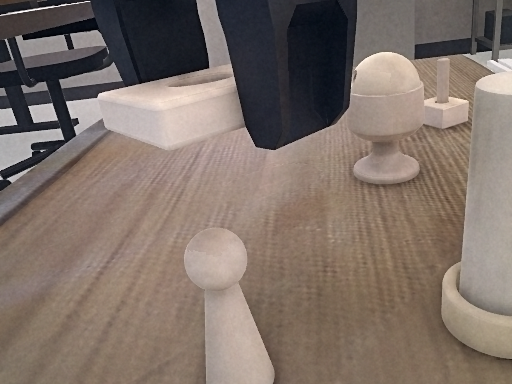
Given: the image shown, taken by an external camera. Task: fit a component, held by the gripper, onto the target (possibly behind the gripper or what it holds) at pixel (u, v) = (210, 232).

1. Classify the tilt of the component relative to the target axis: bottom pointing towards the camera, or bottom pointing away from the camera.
towards

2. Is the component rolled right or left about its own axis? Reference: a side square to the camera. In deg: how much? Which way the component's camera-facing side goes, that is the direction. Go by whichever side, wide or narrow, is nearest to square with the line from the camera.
right, 28 deg

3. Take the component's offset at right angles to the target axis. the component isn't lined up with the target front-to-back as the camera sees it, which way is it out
forward, toward the camera
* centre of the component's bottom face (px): (209, 117)
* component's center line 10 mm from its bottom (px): (202, 80)
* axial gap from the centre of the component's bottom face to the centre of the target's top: 36.4 mm
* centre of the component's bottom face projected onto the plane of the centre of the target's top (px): (230, 232)
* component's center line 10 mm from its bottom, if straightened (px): (202, 81)
